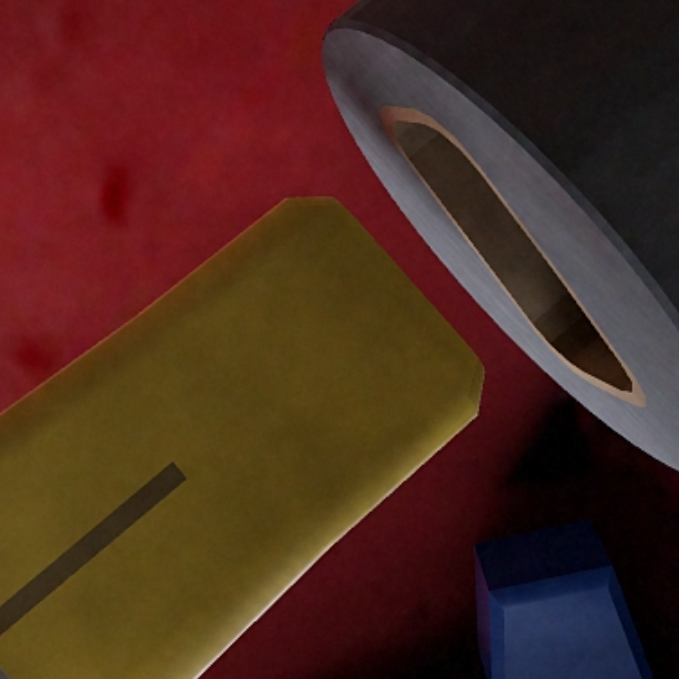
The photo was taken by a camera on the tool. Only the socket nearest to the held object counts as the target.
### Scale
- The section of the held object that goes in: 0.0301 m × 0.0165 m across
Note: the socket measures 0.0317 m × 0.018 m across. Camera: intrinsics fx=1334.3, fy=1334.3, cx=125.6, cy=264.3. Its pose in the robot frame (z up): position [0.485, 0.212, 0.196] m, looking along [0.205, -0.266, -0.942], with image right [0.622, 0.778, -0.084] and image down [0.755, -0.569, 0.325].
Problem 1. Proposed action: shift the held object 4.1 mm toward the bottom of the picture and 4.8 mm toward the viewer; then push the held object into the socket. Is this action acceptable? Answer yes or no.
No. Twist the held object 21.8 degrees clockwise, as seen from its back end. Then make that move, and guide it straight in.

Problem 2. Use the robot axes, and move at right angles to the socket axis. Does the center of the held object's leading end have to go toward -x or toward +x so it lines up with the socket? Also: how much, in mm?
2.1 mm +x

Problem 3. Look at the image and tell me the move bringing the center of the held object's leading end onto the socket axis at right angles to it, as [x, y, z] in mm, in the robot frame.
[2.1, 1.7, 5.7]

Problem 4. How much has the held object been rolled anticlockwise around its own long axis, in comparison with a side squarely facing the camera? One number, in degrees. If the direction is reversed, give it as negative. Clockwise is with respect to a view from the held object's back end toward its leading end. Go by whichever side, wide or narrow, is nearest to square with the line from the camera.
1.7
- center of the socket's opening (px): (509, 255)
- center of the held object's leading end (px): (404, 285)
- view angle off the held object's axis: 80.7 degrees
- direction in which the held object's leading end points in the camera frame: [0.77, -0.64, 0.02]
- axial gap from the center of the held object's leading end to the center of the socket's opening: 8.4 mm
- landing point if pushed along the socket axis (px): (471, 230)
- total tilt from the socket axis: 0.2 degrees
